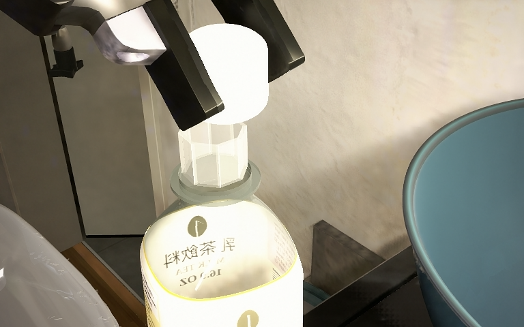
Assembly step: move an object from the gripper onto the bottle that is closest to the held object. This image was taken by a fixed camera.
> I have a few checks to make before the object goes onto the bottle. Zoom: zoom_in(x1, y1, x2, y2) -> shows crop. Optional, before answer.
zoom_in(140, 0, 350, 210)
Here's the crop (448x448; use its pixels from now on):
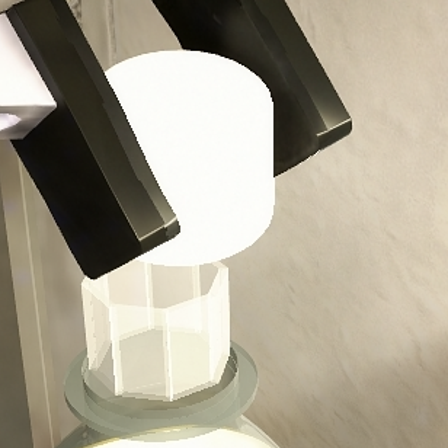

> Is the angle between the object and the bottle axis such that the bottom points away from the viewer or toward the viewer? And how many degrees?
Away, 12°

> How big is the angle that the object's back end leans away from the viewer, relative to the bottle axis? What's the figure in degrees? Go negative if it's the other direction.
-12

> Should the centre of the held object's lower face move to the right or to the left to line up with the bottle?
Left

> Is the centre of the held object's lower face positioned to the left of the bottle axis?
No

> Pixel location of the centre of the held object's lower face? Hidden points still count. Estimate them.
[180, 205]

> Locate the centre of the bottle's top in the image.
[154, 275]

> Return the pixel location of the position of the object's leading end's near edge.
[184, 266]

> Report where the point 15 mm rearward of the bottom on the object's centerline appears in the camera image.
[178, 126]

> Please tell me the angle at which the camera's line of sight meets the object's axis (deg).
51°

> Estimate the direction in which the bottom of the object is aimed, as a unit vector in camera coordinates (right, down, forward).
[-0.02, 0.71, 0.71]

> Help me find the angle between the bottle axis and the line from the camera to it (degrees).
60°

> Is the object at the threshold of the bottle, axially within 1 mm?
No

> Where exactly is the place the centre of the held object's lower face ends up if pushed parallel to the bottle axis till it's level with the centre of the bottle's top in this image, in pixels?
[183, 276]

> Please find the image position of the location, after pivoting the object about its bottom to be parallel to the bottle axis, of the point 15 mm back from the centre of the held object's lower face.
[177, 116]

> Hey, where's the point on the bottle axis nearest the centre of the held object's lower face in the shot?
[151, 204]
